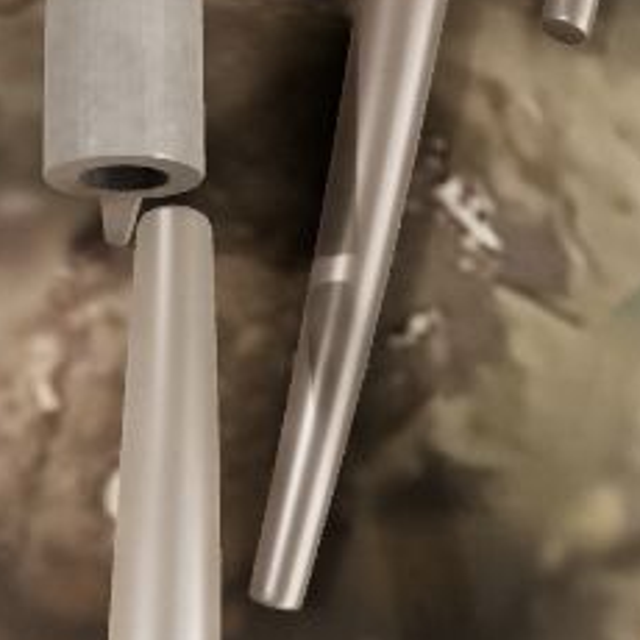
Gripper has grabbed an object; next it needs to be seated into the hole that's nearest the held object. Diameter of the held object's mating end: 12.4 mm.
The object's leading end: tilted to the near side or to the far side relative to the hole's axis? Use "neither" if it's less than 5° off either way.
far side
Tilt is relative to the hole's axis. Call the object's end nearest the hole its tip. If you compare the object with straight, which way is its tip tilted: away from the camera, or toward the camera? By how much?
Away from the camera, 22 degrees
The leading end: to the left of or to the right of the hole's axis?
right
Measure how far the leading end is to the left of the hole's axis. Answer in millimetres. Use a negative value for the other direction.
-7.0
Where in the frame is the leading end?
(174, 223)
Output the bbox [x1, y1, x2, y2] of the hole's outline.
[77, 165, 171, 191]
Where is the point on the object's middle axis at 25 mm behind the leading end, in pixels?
(171, 377)
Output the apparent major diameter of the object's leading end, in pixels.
75
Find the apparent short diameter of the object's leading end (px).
41
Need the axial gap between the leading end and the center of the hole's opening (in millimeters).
6.8
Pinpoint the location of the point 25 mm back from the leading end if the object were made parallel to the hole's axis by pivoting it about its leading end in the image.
(174, 394)
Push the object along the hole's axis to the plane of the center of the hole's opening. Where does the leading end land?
(174, 179)
